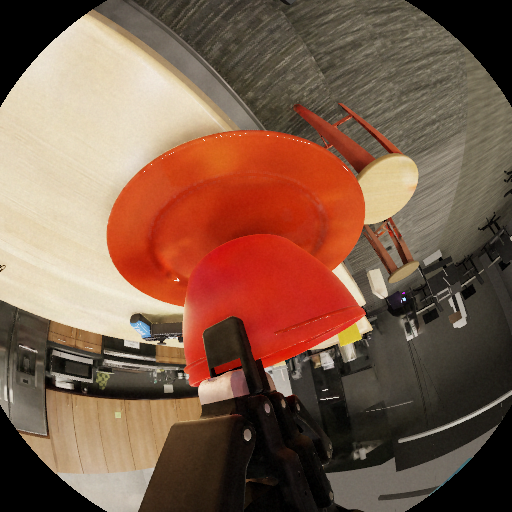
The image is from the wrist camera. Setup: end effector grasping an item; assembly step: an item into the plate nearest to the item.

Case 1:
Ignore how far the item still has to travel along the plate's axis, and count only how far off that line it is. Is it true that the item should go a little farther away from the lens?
Yes
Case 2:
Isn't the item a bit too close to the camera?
Yes
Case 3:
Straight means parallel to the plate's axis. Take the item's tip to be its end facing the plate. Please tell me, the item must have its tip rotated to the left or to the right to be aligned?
To the right.
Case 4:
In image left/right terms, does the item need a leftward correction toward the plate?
Yes
